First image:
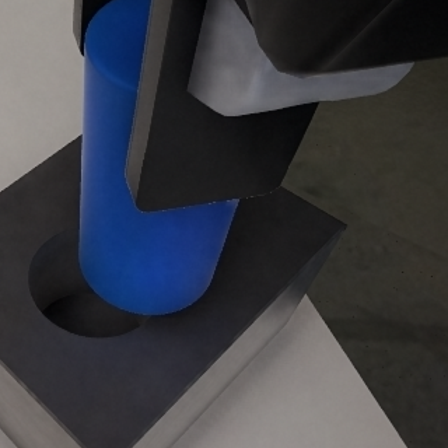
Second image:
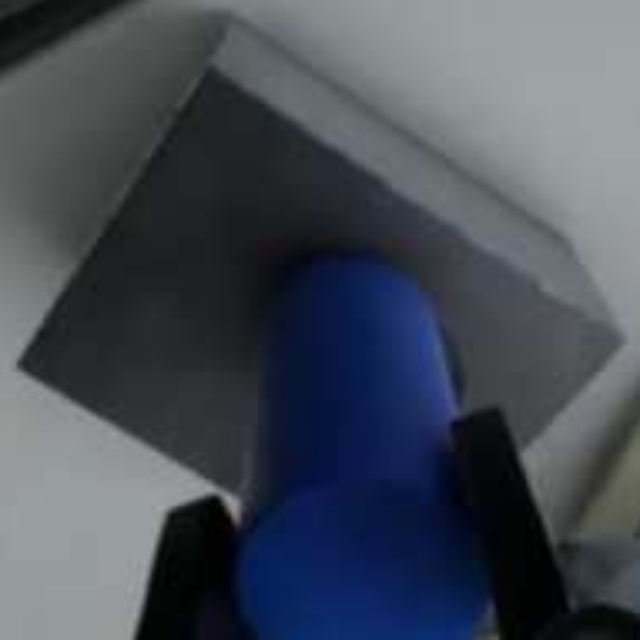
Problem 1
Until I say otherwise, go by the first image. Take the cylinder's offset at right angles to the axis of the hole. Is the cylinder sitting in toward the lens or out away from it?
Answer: out
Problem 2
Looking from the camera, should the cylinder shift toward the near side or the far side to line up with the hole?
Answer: Near side
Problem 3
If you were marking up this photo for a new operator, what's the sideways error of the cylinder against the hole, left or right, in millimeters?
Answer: Right, 10.5 mm
